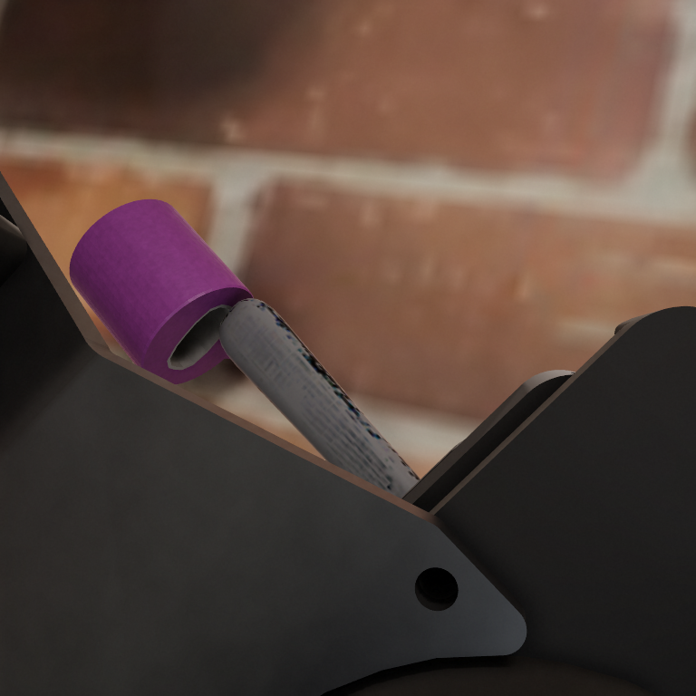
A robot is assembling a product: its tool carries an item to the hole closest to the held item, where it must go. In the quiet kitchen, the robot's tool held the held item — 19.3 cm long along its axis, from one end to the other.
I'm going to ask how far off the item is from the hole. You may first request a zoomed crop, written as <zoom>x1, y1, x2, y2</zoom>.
<zoom>150, 170, 430, 450</zoom>
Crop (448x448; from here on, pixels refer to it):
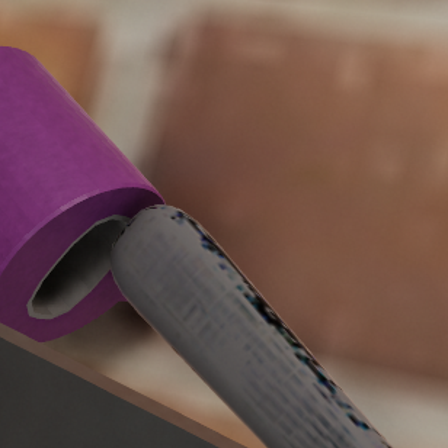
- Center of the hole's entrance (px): [81, 268]
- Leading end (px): [132, 227]
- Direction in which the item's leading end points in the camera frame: [-0.64, -0.67, 0.39]
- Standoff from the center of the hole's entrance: 1.8 mm
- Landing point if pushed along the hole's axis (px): [125, 219]
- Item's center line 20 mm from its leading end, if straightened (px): [215, 321]
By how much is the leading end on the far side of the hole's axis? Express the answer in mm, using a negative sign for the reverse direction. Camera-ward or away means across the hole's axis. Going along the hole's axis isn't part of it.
-2.6
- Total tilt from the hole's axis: 1°
